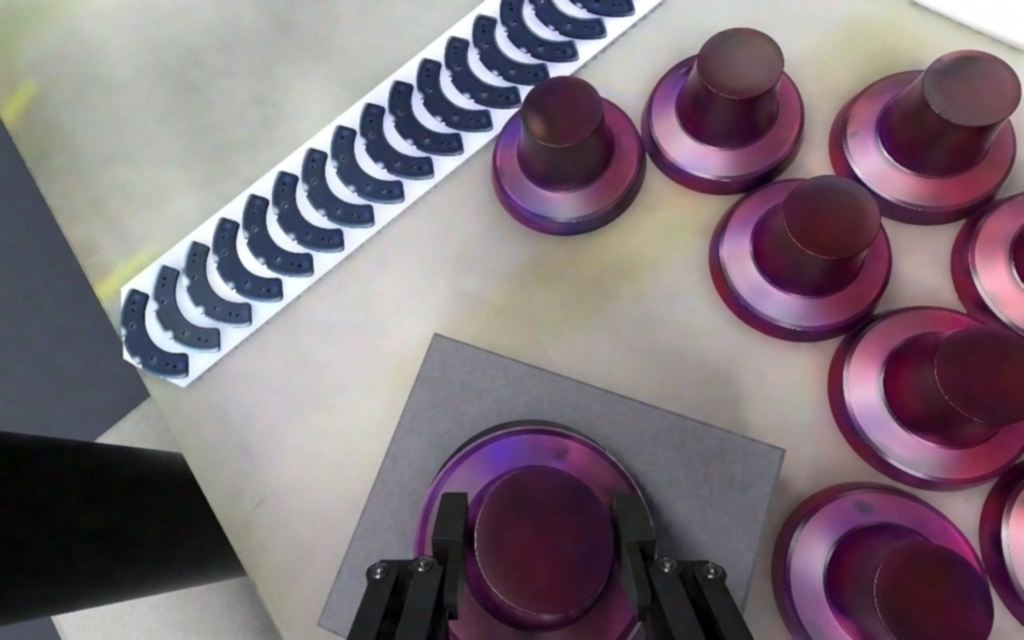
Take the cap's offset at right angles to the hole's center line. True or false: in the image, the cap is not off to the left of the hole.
True

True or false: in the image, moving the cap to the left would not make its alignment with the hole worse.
True

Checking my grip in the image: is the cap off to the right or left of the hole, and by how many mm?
Right, 4 mm

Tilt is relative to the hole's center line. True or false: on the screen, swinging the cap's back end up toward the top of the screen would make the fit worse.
True

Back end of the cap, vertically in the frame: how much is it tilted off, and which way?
6°, up

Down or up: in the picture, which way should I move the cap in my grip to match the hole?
up

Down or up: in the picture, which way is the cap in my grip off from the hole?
down

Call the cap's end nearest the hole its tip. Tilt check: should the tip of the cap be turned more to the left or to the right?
right
